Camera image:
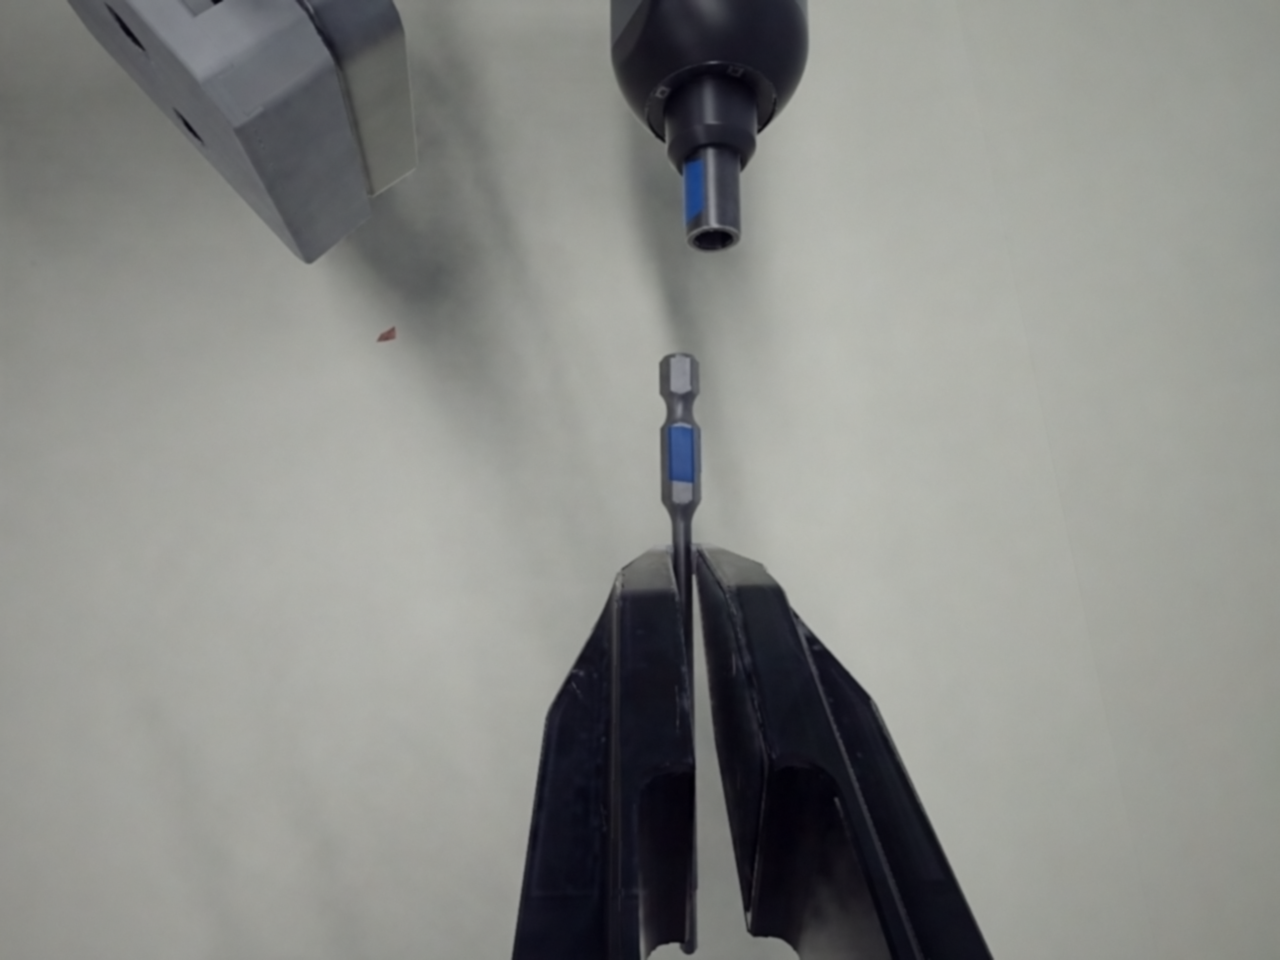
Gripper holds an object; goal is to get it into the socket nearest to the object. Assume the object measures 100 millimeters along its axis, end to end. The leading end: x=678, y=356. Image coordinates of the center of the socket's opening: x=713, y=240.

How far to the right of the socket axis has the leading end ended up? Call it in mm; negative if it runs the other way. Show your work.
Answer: Leading end at x=678, y=356, socket at x=713, y=240
Gap along the axis ≈ 21.7 mm
Pushed straight in, it lands at x=676, y=238
Its miss has a component of 36.4 px to the left
Scale that way ≈ 5.58 px/mm
Offset = 36.4 / 5.58 = 6.5 mm
Answer: -6.5
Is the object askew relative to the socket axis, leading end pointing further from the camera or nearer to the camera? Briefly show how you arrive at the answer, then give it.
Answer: If it were straight, the object would be seen about 74° from end-on
It's seen about 76° from end-on
Its back end leans 76 - 74 = 2° further from the camera, so its leading end points nearer to the camera
Answer: nearer
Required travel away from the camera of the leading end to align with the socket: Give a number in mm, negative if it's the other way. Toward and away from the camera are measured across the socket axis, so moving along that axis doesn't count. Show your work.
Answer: Leading end at x=678, y=356, socket at x=713, y=240
Gap along the axis ≈ 21.7 mm
Pushed straight in, it lands at x=676, y=238
Its miss has a component of 4.5 px nearer to the camera
Scale that way ≈ 2.62 px/mm
Offset = 4.5 / 2.62 = 1.7 mm
Answer: +1.7
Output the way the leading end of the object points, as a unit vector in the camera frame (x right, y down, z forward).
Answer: [-0.01, -1.00, 0.06]
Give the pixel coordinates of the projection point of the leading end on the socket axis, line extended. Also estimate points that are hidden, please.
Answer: x=715, y=357
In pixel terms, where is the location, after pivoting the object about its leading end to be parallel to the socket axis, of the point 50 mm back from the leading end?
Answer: x=683, y=645
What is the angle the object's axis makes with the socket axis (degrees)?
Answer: 2 deg
